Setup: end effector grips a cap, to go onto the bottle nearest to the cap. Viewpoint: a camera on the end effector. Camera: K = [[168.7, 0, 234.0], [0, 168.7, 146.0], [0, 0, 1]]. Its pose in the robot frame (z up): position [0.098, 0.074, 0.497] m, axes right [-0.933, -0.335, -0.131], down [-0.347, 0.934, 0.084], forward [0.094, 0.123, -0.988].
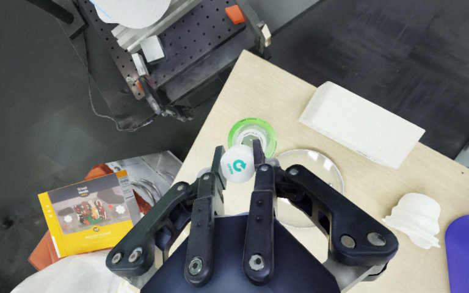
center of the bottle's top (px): (250, 145)
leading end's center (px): (240, 160)
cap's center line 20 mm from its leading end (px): (237, 165)
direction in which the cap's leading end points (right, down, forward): [0.15, -0.14, 0.98]
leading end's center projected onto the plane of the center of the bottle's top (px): (241, 158)

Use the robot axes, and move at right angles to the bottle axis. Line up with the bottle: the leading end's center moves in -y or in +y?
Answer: -y

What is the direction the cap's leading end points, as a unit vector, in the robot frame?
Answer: [0.00, -0.06, -1.00]

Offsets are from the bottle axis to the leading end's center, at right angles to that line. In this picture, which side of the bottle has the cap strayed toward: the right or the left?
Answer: It has strayed toward the left.

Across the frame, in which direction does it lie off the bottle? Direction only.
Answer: left

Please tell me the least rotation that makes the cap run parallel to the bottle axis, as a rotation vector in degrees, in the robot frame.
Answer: [3, 0, 0]

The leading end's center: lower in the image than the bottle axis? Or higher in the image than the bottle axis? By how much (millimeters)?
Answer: lower, 12.7 mm

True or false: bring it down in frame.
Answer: False

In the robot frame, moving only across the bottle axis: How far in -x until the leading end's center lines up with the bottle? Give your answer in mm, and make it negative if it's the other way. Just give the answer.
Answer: 3.8

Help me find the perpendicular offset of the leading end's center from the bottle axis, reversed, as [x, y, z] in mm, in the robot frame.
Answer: [-3.8, -14.9, 0.0]
